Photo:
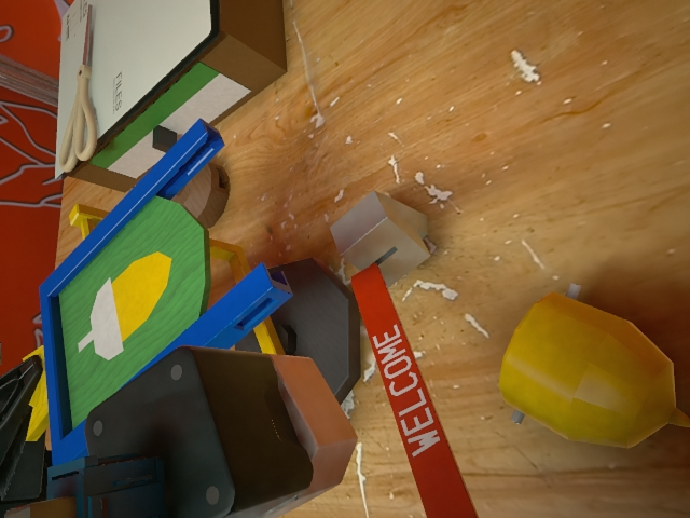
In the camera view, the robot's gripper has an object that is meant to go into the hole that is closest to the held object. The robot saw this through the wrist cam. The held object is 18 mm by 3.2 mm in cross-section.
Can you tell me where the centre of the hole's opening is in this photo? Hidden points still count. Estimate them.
(383,258)

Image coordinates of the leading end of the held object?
(363,270)

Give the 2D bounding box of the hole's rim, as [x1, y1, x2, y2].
[368, 246, 398, 269]

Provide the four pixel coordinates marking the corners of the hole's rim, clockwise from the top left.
(368,266), (394,246), (398,249), (373,269)

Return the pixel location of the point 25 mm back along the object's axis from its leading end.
(375,302)

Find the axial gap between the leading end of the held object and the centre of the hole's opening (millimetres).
3.1

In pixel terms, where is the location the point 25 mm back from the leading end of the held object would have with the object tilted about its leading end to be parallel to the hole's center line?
(375,301)

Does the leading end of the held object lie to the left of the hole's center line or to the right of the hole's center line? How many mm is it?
13.1 mm left

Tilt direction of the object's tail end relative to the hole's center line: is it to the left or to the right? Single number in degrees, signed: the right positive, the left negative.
-1

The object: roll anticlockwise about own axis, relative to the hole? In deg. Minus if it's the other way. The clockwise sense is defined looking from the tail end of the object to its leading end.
-9
